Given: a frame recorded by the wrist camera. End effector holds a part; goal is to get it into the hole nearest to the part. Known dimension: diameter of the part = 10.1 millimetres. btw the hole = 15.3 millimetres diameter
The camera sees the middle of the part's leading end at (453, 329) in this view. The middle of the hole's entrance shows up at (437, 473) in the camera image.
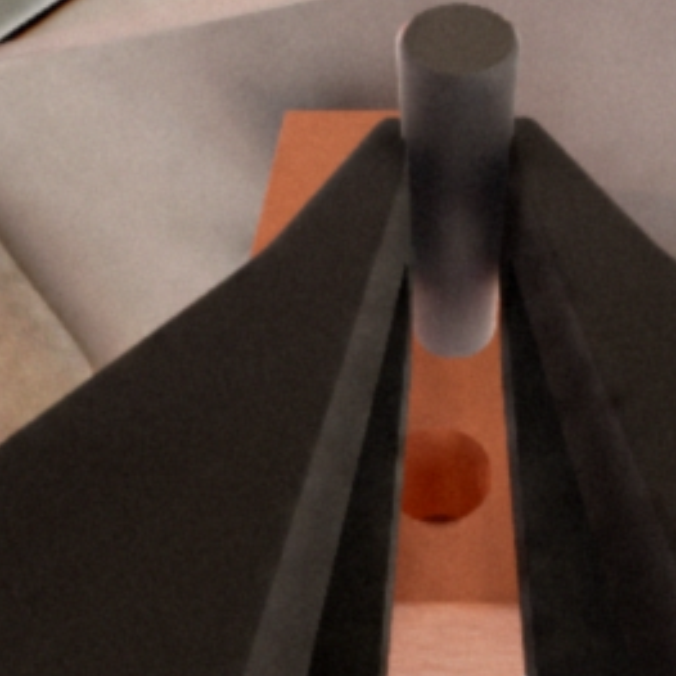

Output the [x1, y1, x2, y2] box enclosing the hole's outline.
[383, 427, 492, 523]
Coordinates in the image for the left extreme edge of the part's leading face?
(412, 329)
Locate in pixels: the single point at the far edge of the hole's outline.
(438, 426)
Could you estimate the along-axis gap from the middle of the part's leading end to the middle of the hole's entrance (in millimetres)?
24 mm
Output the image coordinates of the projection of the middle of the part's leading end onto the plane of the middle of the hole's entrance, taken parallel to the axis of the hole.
(452, 434)
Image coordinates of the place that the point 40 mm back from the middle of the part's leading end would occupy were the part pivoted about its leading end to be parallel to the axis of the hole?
(455, 41)
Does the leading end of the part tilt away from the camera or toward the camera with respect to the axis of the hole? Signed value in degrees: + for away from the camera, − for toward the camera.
8
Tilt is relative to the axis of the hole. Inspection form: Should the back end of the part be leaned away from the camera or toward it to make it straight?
The back end should be leaned 8° away from the camera.
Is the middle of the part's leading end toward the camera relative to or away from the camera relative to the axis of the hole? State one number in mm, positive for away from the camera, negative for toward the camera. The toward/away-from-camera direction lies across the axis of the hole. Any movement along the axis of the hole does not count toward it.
6
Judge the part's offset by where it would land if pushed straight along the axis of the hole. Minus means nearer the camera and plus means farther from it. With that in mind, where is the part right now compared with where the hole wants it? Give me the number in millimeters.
+6 mm
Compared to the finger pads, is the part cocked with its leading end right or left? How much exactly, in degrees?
0°
